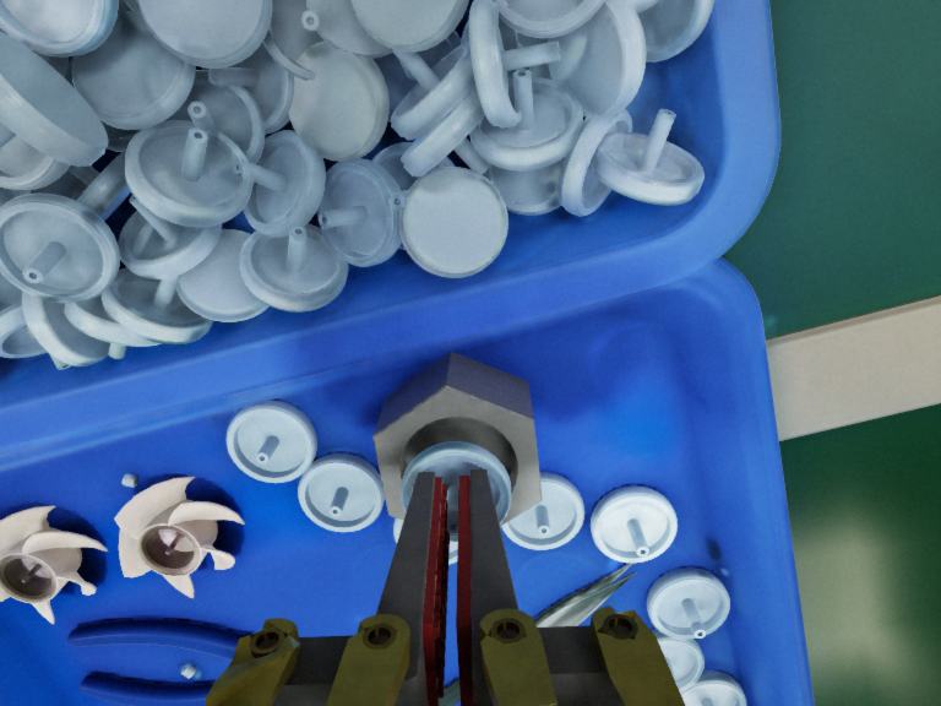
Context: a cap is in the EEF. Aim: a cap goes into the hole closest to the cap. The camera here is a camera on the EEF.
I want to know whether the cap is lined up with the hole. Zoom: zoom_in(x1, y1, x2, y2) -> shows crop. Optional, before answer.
zoom_in(360, 310, 580, 530)
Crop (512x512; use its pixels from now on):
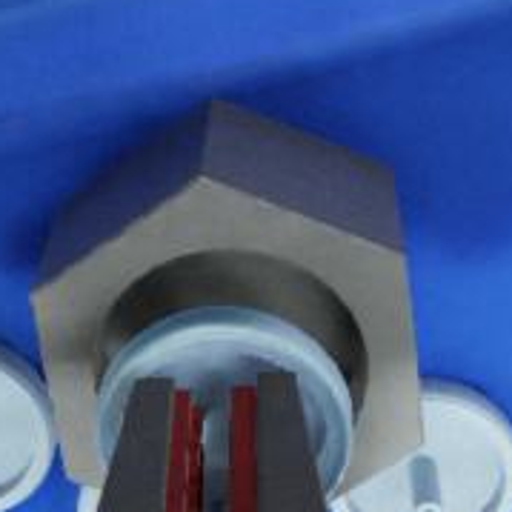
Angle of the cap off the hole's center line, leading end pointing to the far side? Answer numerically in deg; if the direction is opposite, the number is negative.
-3
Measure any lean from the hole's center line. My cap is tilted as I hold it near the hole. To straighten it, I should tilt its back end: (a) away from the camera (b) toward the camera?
b
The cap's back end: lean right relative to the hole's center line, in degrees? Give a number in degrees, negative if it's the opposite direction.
0
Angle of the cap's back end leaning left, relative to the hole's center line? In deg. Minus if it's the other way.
0
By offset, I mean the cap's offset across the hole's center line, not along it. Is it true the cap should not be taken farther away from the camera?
No
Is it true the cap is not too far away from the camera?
Yes
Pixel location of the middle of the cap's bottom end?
(225, 409)
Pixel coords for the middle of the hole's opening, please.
(230, 373)
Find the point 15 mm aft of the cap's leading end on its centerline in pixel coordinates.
(219, 484)
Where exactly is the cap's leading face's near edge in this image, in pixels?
(233, 305)
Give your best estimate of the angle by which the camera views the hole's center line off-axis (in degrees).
31°
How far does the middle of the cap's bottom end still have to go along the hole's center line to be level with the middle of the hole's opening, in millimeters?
13.4 mm
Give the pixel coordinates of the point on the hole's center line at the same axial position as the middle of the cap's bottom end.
(225, 428)
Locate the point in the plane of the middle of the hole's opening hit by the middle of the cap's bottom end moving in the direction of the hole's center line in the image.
(229, 354)
